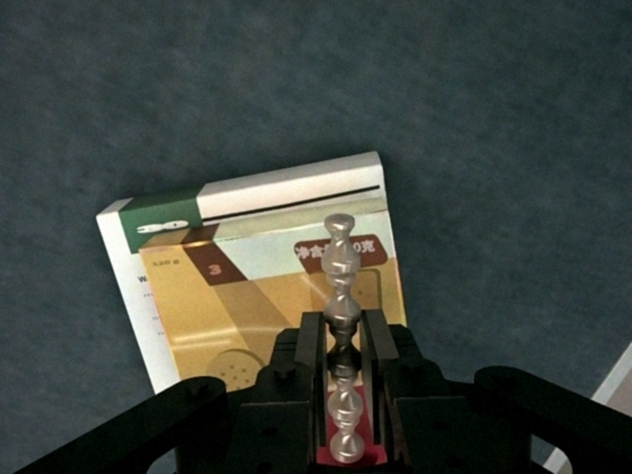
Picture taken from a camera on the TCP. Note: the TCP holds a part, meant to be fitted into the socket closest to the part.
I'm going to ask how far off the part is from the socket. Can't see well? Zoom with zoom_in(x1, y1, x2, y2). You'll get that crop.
zoom_in(280, 304, 450, 474)
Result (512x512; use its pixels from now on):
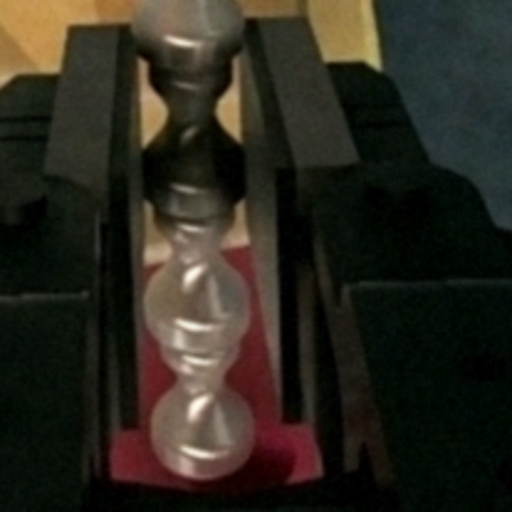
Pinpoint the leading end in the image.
(203, 446)
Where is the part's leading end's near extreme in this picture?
(210, 484)
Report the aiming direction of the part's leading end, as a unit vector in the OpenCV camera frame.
[0.05, 0.94, 0.33]
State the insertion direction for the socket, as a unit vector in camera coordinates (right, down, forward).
[0.19, 0.93, 0.33]
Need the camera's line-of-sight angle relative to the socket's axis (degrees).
48 degrees
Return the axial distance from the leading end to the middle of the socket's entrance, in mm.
2.3 mm
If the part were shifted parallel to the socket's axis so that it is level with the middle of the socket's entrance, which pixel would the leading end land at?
(206, 463)
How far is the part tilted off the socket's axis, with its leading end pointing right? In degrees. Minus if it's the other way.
-8
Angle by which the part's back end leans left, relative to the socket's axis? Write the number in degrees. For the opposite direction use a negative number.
-8
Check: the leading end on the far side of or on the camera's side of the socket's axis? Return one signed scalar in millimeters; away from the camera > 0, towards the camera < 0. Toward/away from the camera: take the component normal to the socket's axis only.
0.6
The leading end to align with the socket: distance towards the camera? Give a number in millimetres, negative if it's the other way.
0.6
